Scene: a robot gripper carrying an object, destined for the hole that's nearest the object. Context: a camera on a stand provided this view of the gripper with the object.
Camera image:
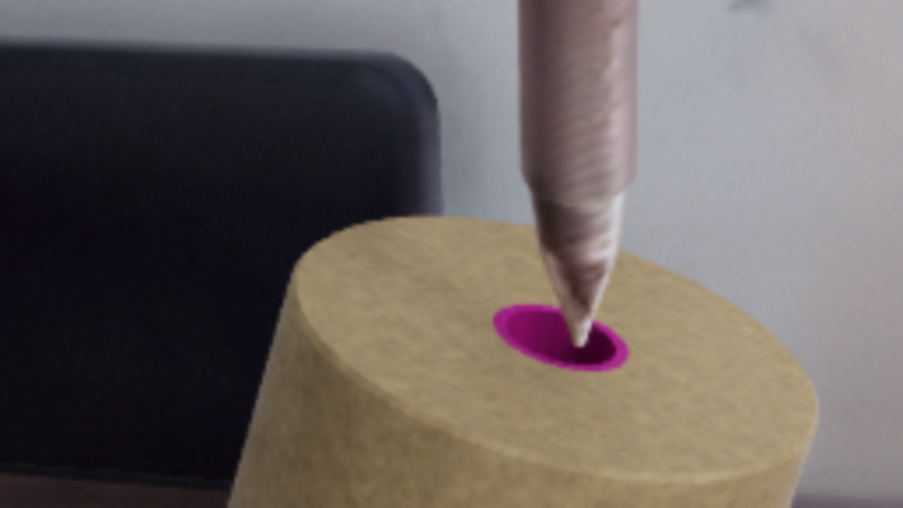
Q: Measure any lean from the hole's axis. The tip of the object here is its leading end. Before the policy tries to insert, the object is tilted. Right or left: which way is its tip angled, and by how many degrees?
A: Right, 12 degrees
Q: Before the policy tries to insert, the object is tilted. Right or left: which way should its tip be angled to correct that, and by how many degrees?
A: Left, 12 degrees
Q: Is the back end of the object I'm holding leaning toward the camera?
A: Yes.
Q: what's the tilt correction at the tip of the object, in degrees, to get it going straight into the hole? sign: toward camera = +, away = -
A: +21°
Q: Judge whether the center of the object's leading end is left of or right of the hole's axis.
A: Right
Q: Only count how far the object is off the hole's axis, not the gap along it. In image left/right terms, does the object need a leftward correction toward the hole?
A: Yes
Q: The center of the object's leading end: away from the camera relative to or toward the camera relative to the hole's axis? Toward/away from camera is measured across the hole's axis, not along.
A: Toward
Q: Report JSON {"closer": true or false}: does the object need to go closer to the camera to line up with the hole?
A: {"closer": false}
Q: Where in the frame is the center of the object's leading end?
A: [579, 343]
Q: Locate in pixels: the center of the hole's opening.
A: [561, 337]
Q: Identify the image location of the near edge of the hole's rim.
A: [554, 360]
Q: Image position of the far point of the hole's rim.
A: [568, 315]
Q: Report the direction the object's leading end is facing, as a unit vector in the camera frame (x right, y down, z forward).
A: [-0.10, 0.77, 0.64]
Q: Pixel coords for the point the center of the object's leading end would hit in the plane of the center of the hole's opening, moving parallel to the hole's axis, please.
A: [568, 377]
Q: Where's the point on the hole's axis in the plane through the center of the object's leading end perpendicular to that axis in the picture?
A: [571, 304]
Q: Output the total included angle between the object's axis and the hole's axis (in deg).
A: 24°
